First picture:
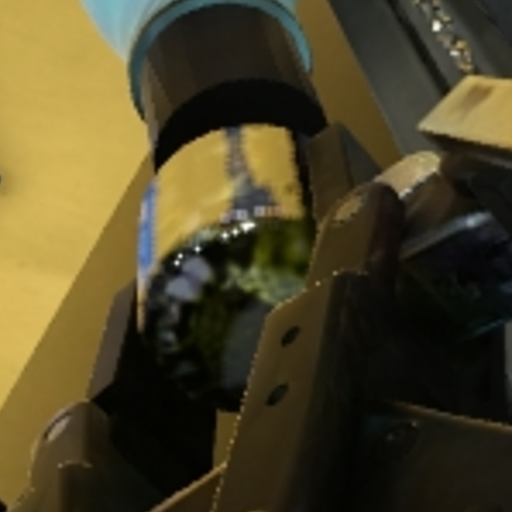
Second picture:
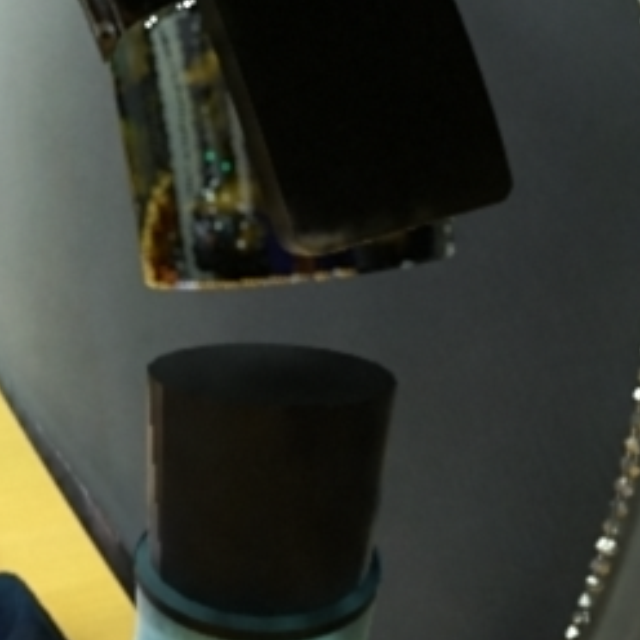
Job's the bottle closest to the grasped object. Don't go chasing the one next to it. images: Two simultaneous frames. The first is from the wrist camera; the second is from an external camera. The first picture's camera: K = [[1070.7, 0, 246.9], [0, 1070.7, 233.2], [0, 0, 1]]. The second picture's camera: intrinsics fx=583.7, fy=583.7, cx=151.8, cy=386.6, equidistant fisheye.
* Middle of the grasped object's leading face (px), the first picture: (251, 222)
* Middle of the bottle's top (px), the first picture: (244, 157)
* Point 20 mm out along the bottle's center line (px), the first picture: (263, 224)
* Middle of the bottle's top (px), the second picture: (271, 367)
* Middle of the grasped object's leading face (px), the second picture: (300, 263)
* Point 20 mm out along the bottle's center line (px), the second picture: (275, 215)
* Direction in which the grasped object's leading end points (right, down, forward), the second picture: [0.16, 0.95, 0.28]
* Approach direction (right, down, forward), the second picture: [0.01, 0.96, 0.27]
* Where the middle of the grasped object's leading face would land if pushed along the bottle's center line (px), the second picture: (296, 373)
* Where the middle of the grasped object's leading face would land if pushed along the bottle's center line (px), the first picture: (238, 176)
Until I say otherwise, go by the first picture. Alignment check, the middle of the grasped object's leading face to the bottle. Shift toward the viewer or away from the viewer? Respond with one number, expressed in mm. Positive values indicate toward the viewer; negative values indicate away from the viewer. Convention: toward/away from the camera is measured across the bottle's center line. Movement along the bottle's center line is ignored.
4
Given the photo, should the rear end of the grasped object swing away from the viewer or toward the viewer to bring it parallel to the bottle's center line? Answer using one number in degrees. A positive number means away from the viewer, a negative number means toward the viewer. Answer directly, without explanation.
7
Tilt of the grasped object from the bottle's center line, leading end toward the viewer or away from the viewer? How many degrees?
Away, 7 degrees
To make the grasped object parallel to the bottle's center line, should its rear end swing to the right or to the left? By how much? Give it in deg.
Right, 4 degrees
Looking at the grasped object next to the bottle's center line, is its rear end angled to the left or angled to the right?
Left
